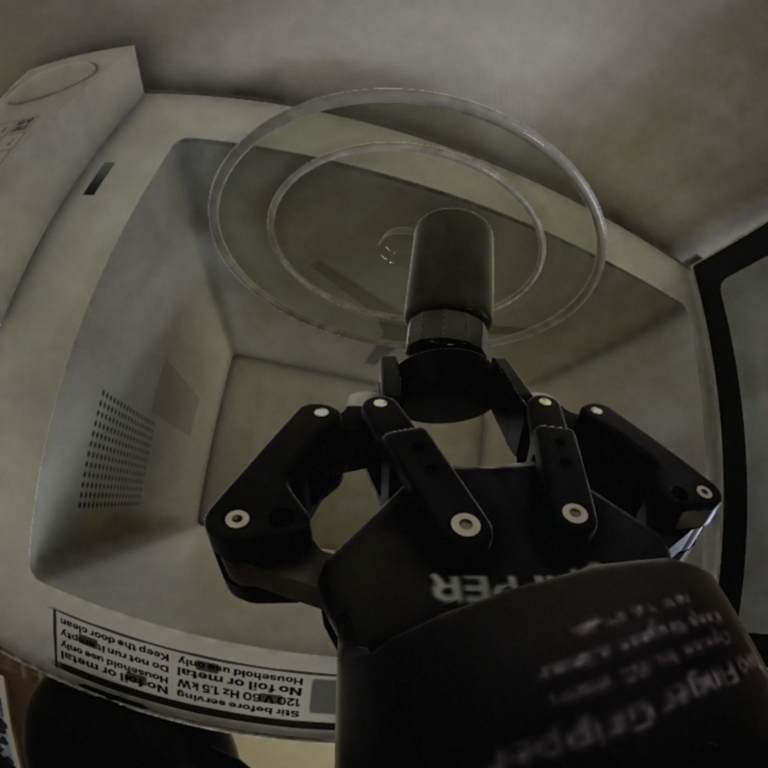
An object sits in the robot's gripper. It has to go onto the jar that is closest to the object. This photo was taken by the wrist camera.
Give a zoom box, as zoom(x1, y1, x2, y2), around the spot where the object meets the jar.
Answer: zoom(370, 310, 510, 450)
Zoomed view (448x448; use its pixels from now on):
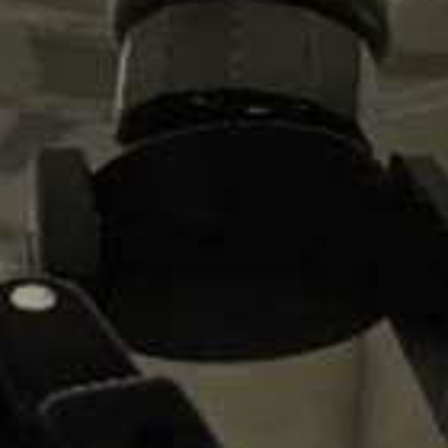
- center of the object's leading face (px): [233, 196]
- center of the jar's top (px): [242, 145]
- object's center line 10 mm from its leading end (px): [239, 263]
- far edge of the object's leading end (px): [230, 260]
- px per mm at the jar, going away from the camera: 2.8
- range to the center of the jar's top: 17.9 cm
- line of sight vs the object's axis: 63.3°
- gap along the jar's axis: 9.2 mm
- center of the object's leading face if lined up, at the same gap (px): [237, 206]
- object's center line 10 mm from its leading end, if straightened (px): [227, 266]
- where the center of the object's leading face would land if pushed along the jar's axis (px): [239, 133]

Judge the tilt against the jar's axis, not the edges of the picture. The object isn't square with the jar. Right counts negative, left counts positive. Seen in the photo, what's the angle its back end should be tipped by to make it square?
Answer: 8.6°

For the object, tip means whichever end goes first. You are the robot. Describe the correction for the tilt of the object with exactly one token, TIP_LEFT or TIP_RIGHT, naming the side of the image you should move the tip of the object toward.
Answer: TIP_RIGHT

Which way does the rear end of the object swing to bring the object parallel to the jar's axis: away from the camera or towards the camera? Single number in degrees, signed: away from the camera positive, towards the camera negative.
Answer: +6.3

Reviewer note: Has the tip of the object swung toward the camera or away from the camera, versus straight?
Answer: The tip has swung 6.3° away from the camera.

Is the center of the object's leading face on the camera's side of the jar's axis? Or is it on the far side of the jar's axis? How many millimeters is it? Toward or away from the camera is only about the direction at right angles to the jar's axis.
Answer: 3.9 mm to the camera's side
